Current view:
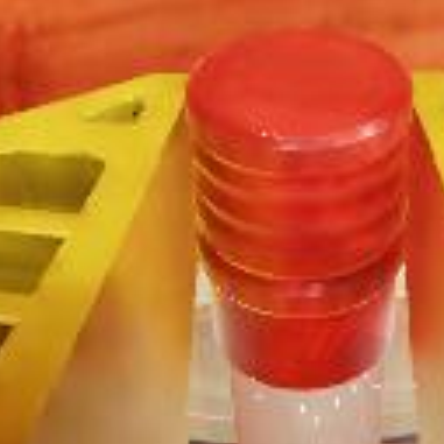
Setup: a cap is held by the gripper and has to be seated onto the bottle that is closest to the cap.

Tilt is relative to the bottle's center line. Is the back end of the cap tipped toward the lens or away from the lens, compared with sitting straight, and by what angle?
Toward the lens, 7°
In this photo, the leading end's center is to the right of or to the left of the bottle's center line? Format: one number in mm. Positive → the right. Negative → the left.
-0.2
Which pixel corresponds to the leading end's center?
(303, 328)
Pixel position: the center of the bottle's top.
(305, 339)
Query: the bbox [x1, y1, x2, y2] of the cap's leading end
[214, 271, 392, 393]
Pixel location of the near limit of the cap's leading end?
(305, 393)
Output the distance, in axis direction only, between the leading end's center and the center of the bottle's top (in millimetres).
1.5
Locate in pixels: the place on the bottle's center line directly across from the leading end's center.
(305, 330)
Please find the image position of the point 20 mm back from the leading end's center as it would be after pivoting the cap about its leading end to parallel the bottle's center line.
(299, 194)
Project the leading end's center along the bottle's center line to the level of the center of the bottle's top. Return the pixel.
(304, 338)
